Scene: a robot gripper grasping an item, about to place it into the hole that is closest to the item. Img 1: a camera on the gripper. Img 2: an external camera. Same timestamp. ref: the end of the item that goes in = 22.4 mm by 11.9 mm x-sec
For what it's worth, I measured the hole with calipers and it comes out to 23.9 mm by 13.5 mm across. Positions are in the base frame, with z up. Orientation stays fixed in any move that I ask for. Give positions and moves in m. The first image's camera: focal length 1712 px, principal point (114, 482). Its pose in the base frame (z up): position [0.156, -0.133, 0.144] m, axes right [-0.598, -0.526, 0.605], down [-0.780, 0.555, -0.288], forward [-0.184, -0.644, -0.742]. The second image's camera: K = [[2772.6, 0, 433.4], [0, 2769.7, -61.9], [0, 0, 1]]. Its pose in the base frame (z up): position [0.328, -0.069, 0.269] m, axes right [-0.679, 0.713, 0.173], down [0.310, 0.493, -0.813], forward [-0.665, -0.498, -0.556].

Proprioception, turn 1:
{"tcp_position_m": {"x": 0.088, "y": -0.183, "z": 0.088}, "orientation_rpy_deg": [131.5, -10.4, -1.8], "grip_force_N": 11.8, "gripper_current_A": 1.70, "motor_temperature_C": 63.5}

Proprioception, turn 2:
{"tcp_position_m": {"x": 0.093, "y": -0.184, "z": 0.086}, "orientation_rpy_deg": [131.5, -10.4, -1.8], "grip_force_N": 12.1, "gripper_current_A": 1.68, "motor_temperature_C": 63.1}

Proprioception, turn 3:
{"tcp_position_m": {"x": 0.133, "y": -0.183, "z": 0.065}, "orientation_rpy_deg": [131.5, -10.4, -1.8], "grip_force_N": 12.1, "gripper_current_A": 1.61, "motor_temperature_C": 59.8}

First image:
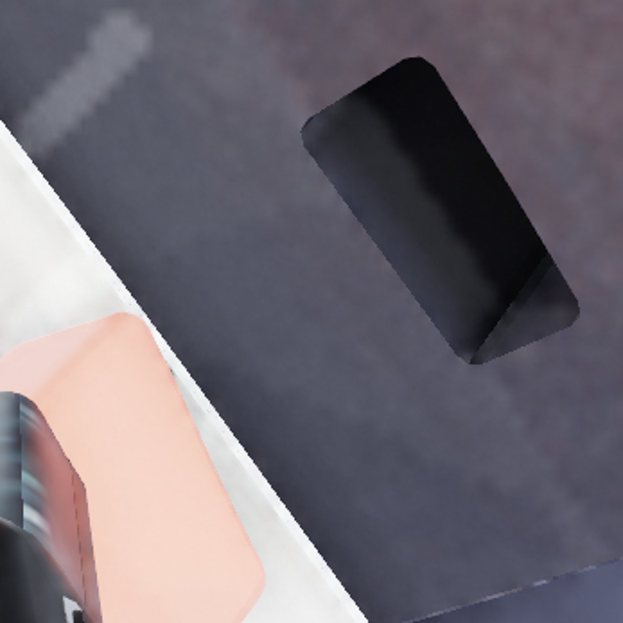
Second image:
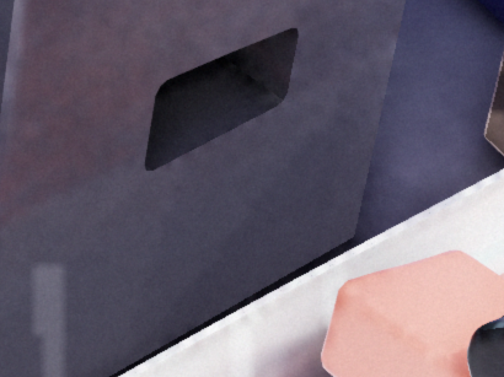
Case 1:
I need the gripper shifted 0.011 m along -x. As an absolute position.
{"x": 0.122, "y": -0.183, "z": 0.065}
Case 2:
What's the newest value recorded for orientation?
[131.5, -10.4, -1.8]
